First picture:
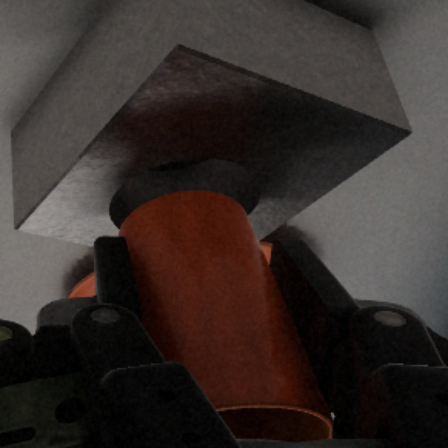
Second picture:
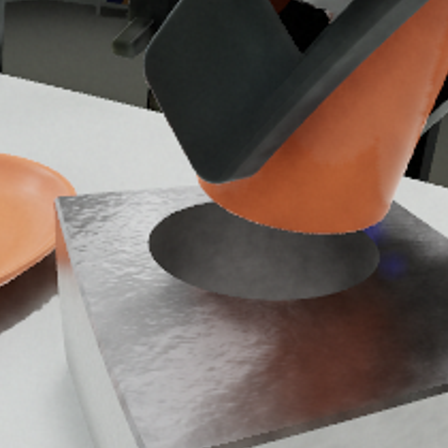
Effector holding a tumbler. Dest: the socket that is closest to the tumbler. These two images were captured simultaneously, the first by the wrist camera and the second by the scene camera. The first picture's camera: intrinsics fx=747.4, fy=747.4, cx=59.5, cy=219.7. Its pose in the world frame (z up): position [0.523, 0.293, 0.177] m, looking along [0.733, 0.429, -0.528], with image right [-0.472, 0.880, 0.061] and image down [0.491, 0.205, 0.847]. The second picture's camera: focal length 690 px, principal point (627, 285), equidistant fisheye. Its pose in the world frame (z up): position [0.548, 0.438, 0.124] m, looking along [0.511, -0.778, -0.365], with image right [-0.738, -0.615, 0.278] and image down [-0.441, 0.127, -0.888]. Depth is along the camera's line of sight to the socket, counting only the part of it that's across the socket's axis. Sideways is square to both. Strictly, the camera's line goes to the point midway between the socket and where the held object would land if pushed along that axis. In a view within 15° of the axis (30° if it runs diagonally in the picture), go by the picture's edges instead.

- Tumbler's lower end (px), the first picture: (182, 230)
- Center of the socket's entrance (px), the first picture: (184, 204)
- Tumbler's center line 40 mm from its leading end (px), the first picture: (214, 388)
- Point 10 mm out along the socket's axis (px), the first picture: (190, 239)
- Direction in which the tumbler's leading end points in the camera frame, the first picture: [-0.06, -0.79, 0.61]
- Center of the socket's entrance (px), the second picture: (264, 242)
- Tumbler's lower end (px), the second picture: (292, 188)
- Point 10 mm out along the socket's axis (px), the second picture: (270, 180)
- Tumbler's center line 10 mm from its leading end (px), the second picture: (306, 125)
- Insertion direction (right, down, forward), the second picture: [-0.28, 0.89, 0.37]
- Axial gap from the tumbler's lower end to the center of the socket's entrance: 9.0 mm
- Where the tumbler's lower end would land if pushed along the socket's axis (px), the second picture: (286, 243)
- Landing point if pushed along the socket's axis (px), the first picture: (176, 198)
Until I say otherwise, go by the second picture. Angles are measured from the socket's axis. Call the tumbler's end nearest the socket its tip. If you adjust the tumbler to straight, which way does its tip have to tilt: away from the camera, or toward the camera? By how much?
Toward the camera, 4 degrees
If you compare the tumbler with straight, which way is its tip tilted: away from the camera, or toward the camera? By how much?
Away from the camera, 4 degrees
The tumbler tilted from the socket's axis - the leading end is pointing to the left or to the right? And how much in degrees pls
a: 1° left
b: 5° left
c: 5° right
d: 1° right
b
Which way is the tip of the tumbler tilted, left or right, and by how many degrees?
Left, 5 degrees
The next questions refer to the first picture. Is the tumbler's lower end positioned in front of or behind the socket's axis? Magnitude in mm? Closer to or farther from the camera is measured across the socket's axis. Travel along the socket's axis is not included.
In front, 3.2 mm
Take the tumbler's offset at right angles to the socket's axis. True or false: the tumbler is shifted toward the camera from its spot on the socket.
True
